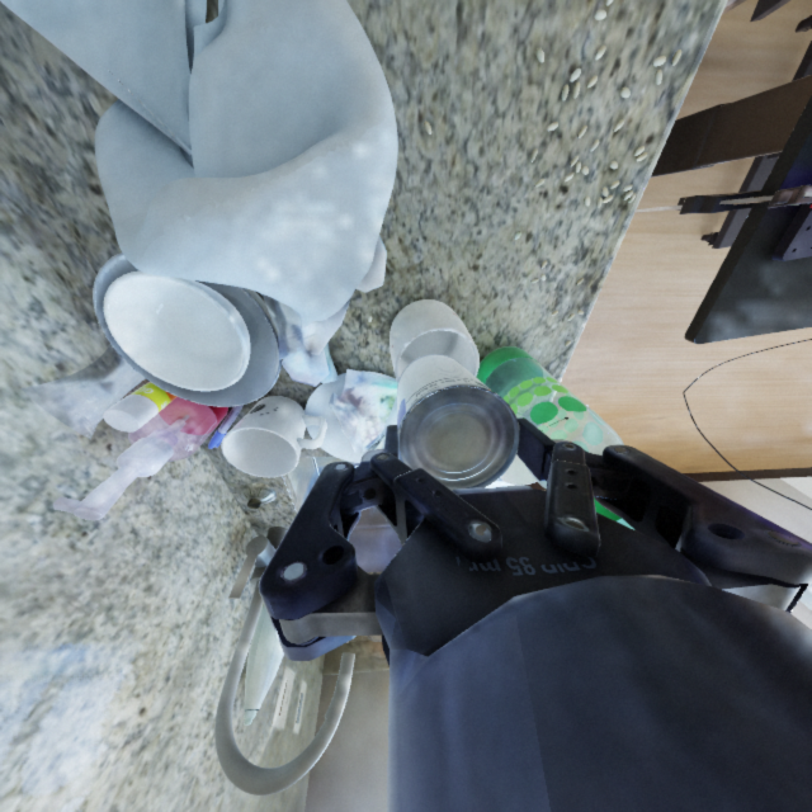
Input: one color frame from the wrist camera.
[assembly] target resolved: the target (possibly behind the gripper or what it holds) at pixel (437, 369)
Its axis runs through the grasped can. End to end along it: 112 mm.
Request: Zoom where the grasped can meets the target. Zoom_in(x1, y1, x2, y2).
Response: zoom_in(270, 240, 550, 520)
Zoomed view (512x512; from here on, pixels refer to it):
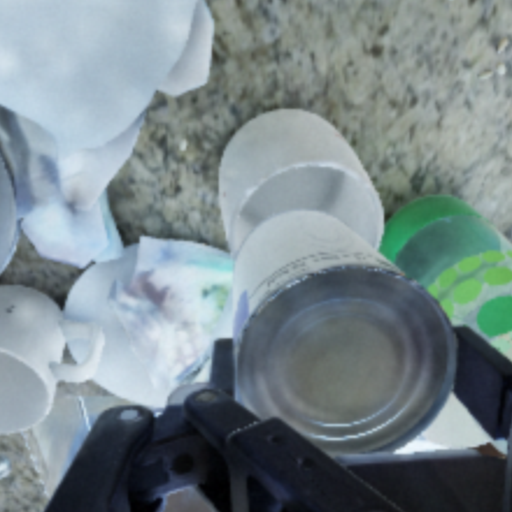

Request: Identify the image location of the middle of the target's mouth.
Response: x=306, y=236

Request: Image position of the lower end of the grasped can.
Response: x=300, y=276

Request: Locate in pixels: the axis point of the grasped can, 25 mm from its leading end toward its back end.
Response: x=306, y=290

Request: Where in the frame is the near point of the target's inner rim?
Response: x=285, y=170

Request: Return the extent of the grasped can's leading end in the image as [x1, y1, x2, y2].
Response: [232, 208, 367, 337]

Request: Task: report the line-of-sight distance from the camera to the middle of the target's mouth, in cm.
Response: 26.7 cm

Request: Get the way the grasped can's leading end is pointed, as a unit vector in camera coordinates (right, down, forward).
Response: [-0.03, -0.35, 0.94]

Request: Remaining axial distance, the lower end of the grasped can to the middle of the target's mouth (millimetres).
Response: Hard to tell at this size: probably 7 to 35 mm. A closer look would settle it.

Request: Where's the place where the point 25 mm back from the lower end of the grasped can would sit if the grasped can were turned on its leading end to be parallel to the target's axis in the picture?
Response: x=308, y=302

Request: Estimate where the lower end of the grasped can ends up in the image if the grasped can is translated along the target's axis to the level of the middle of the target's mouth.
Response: x=295, y=260

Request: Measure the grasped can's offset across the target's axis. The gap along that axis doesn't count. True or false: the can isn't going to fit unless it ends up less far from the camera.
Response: True

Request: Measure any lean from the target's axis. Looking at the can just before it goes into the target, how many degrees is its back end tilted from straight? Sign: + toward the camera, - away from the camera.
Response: +15°

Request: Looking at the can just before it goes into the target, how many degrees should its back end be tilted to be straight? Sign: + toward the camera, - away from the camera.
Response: -15°
